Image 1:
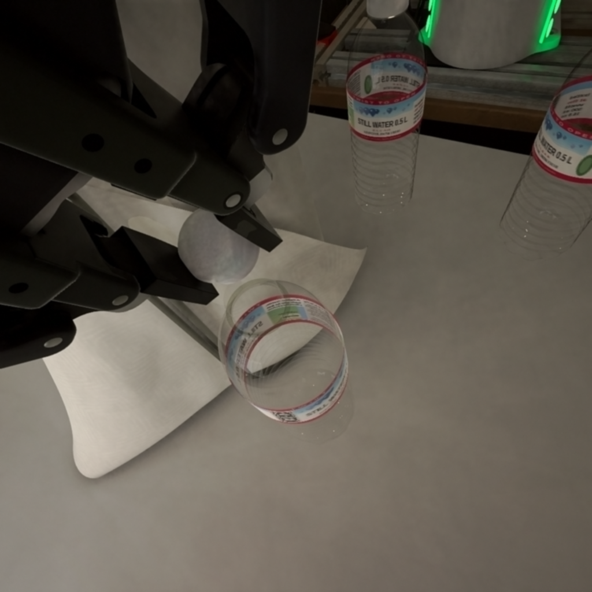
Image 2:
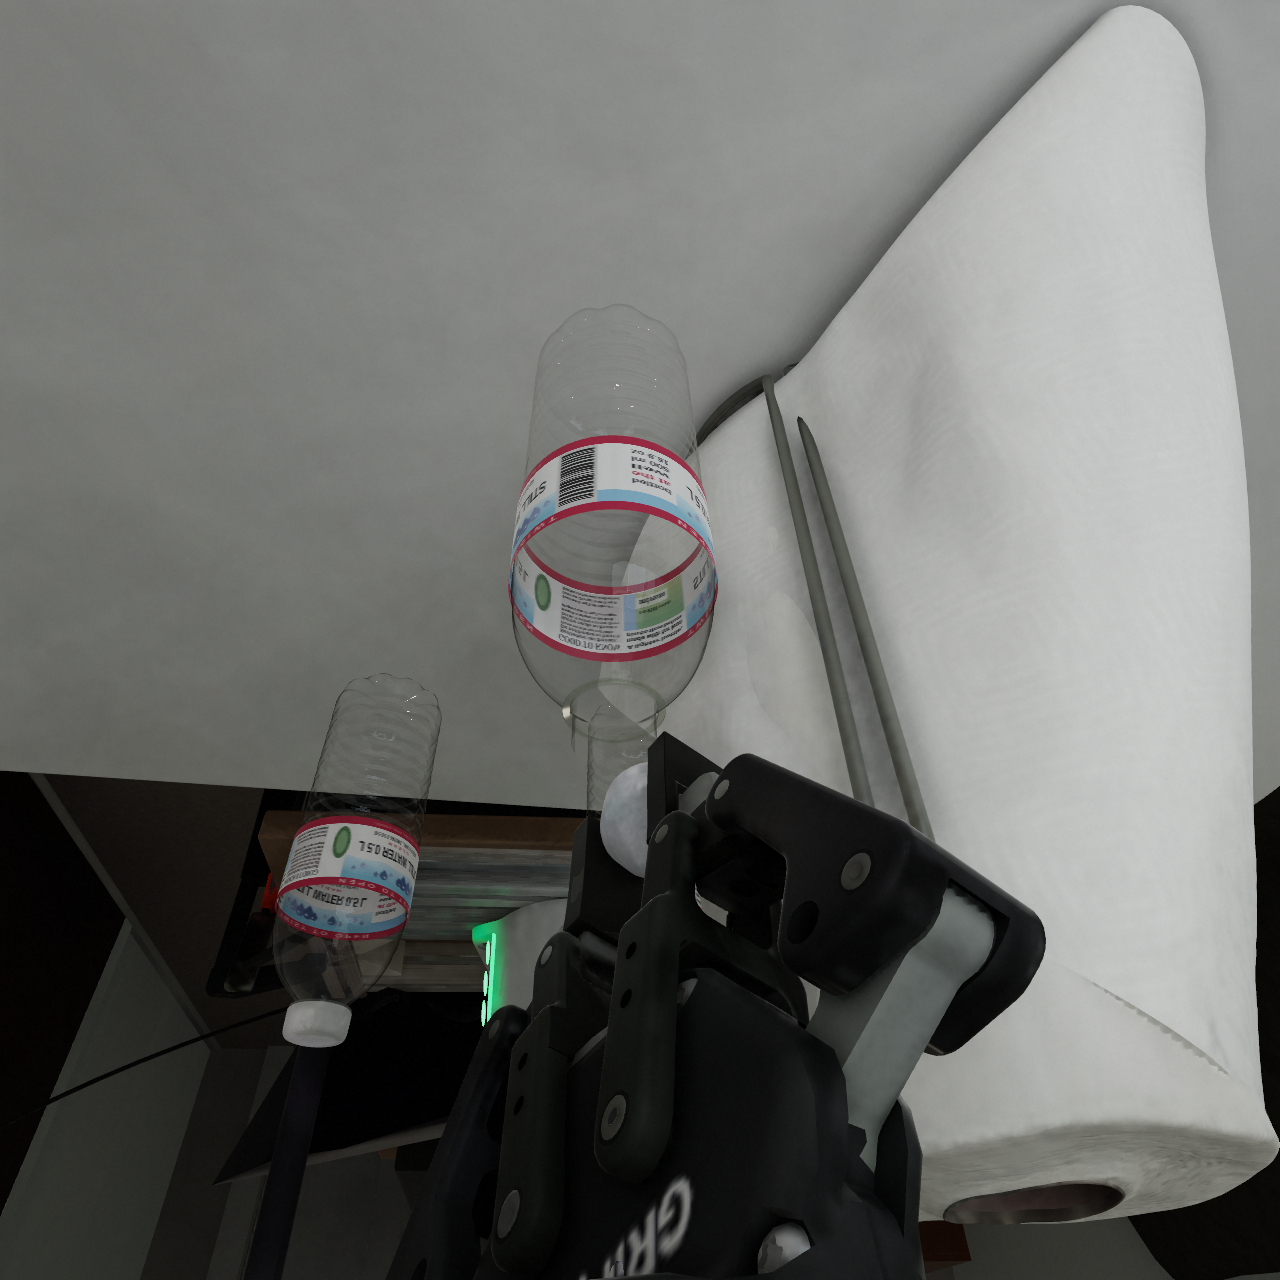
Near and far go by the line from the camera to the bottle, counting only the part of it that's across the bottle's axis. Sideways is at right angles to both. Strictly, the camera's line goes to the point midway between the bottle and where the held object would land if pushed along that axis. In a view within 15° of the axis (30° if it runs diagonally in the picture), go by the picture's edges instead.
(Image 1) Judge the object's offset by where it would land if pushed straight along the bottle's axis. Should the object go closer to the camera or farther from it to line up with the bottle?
Closer
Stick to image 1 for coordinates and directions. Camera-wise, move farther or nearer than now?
Nearer
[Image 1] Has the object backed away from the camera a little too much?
Yes
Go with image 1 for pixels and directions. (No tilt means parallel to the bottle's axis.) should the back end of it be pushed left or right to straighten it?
right
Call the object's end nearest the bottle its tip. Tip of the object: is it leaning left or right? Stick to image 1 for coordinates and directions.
Right.
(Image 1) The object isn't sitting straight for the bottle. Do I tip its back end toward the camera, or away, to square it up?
Away
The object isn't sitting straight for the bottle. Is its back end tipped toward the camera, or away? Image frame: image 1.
Toward
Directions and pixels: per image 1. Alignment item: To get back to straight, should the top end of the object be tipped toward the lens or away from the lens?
The top end should be tipped 24° away from the lens.
